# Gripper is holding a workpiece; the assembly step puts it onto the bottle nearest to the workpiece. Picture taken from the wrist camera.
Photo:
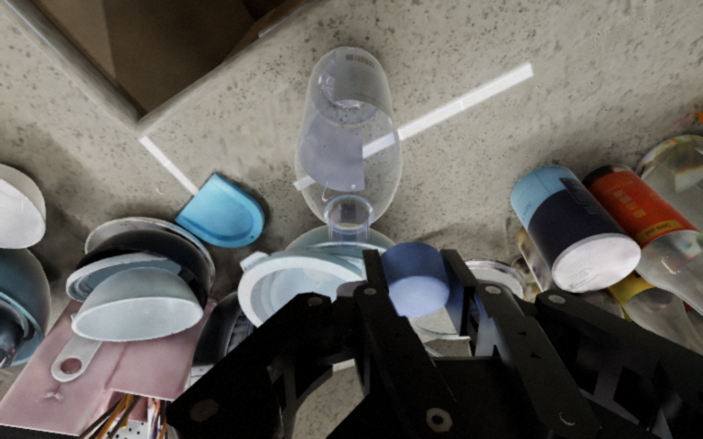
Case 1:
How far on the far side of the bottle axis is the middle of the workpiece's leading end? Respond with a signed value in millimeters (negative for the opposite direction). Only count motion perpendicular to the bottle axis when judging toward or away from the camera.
-14.8
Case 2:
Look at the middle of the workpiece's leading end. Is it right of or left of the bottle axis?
right
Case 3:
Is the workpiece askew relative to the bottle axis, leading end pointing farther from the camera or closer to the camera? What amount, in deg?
1° closer
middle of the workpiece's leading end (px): [409, 265]
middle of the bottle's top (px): [349, 234]
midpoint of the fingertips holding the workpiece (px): [407, 268]
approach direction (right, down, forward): [-0.01, -0.64, 0.77]
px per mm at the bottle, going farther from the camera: 1.3
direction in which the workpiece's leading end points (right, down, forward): [-0.01, -0.65, 0.76]
